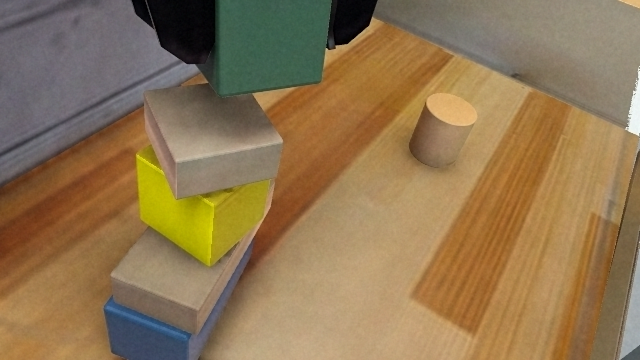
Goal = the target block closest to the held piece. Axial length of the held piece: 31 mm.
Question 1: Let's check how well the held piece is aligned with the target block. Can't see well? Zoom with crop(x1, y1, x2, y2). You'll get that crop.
crop(80, 0, 380, 300)
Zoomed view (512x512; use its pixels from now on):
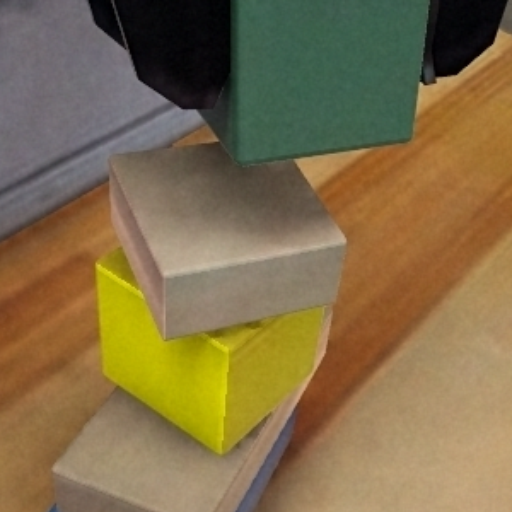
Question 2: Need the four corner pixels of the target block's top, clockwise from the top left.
(105, 152), (278, 131), (350, 240), (161, 276)
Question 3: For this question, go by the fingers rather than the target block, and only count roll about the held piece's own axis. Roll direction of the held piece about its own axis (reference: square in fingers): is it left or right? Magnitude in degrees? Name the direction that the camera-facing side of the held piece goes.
0°
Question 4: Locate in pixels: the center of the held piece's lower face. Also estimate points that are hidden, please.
(289, 112)
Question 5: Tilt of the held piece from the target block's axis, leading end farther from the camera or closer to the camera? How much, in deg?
8° closer
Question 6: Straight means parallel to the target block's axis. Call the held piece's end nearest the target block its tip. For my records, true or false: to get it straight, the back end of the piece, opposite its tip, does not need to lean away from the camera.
True
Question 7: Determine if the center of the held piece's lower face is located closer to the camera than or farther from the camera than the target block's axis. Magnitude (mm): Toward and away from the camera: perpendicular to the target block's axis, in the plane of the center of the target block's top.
4.0 mm farther
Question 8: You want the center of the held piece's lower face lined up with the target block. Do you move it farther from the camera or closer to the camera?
Closer
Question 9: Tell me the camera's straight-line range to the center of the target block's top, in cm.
14.3 cm
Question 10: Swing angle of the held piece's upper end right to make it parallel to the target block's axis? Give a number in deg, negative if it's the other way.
4
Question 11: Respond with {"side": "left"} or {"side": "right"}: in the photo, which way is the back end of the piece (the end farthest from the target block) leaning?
{"side": "left"}
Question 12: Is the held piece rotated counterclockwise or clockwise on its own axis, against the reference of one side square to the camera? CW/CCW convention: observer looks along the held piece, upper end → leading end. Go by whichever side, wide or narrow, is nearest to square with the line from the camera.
Counterclockwise
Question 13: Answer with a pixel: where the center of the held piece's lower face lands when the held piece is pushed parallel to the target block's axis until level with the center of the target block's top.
(280, 186)
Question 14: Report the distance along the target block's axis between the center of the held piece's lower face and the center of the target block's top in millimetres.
14.0 mm
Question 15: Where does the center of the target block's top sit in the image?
(226, 195)
